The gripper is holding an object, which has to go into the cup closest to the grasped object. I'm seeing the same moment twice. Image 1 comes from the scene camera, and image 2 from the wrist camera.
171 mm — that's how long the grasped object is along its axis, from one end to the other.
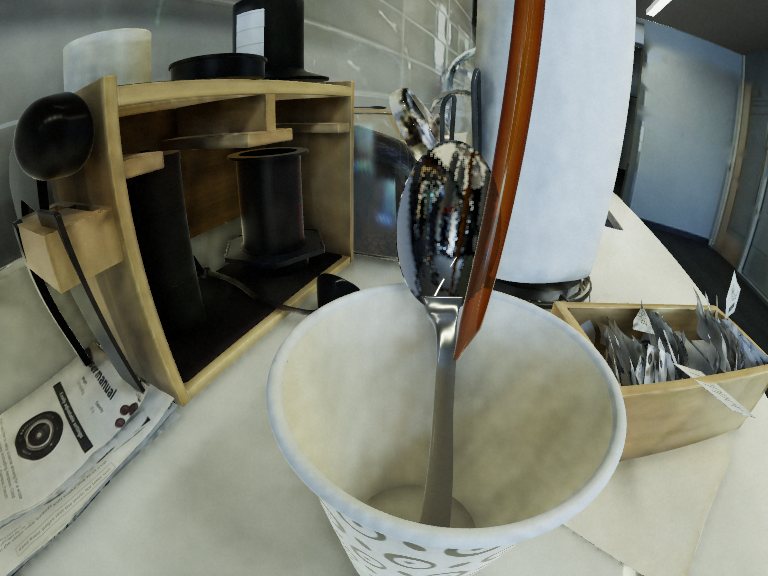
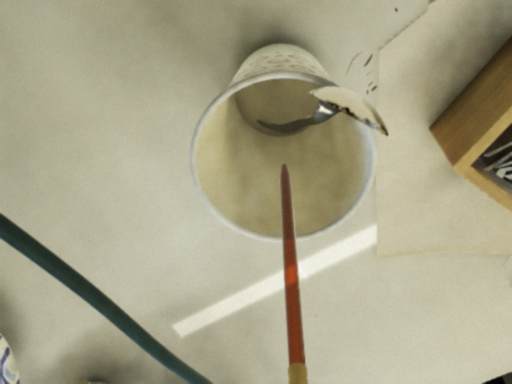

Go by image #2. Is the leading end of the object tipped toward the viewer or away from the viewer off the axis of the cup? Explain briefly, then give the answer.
If it were straight, the object would be seen about 25° from end-on
It's seen about 28° from end-on
Its tail end leans 28 - 25 = 3° away from the viewer, so its leading end points toward the viewer
Answer: toward

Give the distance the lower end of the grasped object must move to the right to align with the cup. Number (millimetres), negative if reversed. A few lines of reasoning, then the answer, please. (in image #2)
Leading end at x=284, y=165, cup at x=283, y=163
Gap along the axis ≈ 2.0 mm
Pushed straight in, it lands at x=284, y=163
Its miss has a component of 0.5 px to the right
Scale that way ≈ 2.12 px/mm
Offset = 0.5 / 2.12 = 0.2 mm
Answer: -0.2

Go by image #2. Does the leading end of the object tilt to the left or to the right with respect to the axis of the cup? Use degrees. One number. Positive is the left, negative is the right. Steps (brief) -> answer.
Leading end at x=284, y=165
50 mm back along its center line: x=287, y=225
If it were straight, that would be at x=286, y=218
The difference has a component of 1.6 px to the right
At about 2.53 px/mm, that's 1.6 / 2.53 = 0.6 mm
Its tail end leans asin(0.6 / 50) = 1° that way, so its leading end points to the left
Answer: 1

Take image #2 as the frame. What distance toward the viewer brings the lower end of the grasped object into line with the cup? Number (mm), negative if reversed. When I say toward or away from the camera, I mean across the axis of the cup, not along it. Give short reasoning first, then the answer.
Image #2: leading end at x=284, y=165, cup at x=283, y=163
Image #1: leading end at x=457, y=358, cup at x=455, y=365
Let g be the gap along the axis, d the offset away from image #2's camera, and s the offset to the right in image #2
s ≈ 0.2 mm
In image #2 it looks 0.7 mm out along the axis: 0.42 g + 0.91 d = 0.7
In image #1 it looks 1.7 mm out along the axis: 0.77 g - 0.38 d + 0.51 s = 1.7
Solving: g = 2.0 mm, d = -0.2 mm
Answer: -0.2
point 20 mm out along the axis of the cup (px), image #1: x=469, y=292
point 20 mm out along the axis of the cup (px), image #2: x=284, y=182
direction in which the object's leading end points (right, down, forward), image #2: [0.01, -0.51, 0.86]
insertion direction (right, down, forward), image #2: [0.03, -0.46, 0.89]
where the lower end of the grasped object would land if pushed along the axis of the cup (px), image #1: x=456, y=364
